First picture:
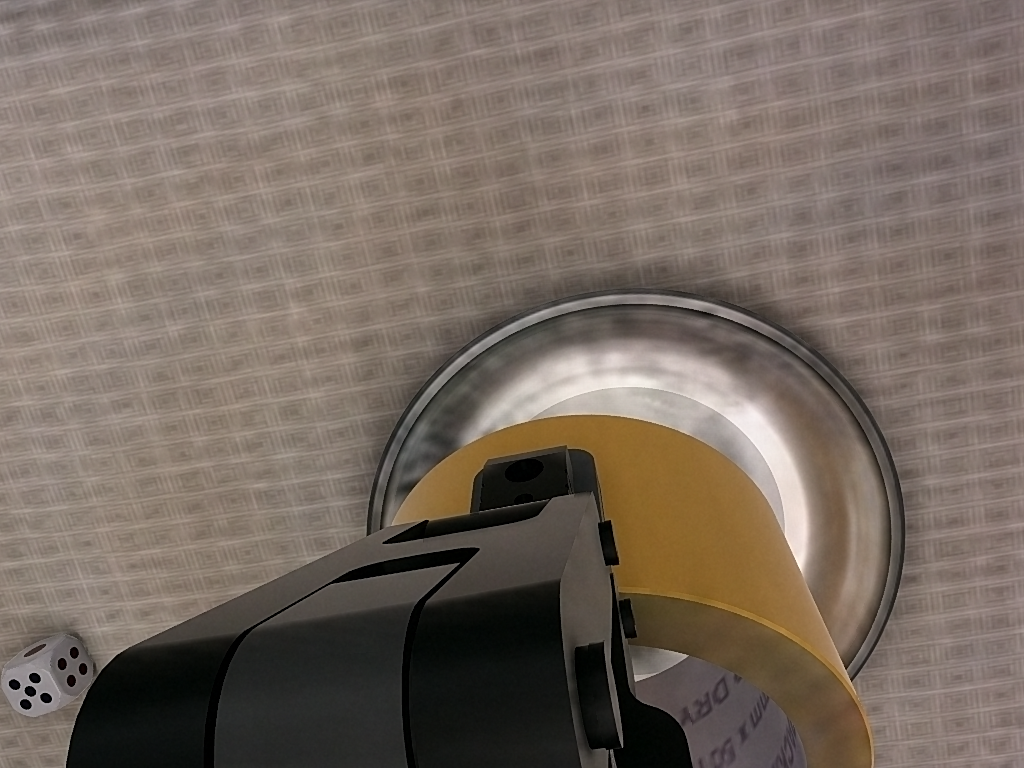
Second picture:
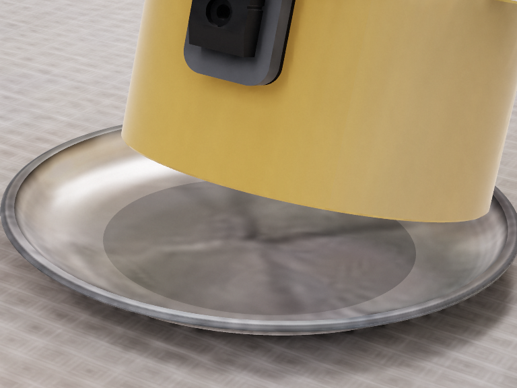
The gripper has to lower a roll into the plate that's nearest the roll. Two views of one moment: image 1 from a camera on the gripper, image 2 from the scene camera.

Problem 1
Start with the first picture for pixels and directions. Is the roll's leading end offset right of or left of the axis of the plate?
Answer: left
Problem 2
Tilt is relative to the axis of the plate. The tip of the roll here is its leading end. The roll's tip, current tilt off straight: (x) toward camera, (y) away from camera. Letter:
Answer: x
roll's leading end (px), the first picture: [581, 584]
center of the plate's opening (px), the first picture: [630, 556]
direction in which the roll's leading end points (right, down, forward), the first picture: [0.03, -0.47, 0.88]
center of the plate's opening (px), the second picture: [261, 201]
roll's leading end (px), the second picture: [304, 169]
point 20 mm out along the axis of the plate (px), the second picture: [265, 132]
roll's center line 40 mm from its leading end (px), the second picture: [335, 18]
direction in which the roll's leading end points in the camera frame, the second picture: [-0.19, 0.96, 0.19]
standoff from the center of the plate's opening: 13.1 mm
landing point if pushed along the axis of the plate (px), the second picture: [301, 214]
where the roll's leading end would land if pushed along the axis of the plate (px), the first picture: [580, 560]
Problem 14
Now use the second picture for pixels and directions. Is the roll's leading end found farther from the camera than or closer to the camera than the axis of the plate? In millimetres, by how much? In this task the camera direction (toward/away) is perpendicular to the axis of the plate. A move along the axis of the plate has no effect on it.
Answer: closer, 7.2 mm
